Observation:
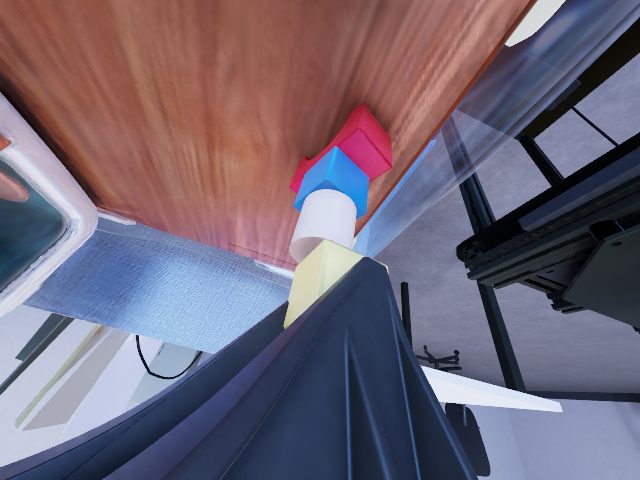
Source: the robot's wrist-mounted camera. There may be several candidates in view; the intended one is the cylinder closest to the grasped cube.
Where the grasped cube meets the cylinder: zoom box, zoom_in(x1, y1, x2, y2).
zoom_in(260, 150, 440, 330)
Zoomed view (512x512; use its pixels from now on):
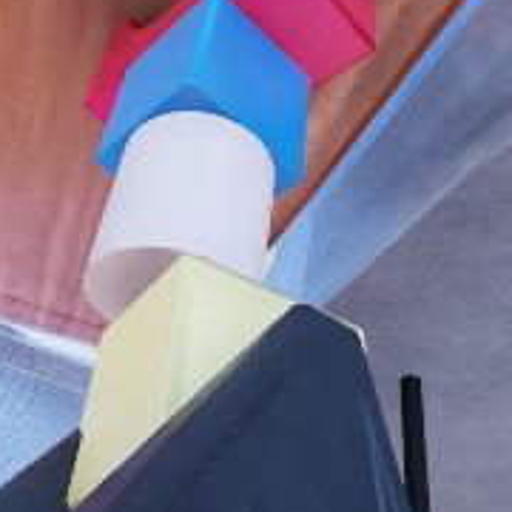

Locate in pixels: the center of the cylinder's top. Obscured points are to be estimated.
(169, 302)

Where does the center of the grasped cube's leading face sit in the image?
(225, 330)

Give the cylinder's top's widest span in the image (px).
181

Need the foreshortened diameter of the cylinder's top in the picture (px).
97

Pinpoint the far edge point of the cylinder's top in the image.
(164, 345)

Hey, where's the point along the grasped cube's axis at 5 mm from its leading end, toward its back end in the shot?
(223, 359)

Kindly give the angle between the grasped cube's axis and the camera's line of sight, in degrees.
59

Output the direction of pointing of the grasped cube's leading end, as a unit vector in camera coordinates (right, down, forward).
[0.13, -0.79, 0.60]

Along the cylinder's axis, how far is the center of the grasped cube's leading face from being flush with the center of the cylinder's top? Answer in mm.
3.4 mm

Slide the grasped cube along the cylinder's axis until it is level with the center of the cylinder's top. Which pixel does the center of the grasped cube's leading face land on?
(228, 312)

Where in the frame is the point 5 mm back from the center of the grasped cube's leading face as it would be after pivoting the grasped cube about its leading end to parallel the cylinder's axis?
(221, 359)

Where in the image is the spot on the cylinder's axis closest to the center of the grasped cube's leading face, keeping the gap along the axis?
(165, 320)

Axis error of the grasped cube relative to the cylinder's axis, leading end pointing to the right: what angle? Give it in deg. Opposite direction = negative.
-3

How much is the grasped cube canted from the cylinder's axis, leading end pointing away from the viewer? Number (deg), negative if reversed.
0

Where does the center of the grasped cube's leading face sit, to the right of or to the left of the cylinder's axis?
right

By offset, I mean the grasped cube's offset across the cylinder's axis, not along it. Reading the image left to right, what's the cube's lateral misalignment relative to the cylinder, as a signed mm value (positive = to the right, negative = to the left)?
+9.4 mm

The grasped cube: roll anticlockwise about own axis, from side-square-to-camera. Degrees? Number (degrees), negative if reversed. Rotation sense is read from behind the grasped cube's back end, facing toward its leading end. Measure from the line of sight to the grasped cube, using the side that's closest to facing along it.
-30
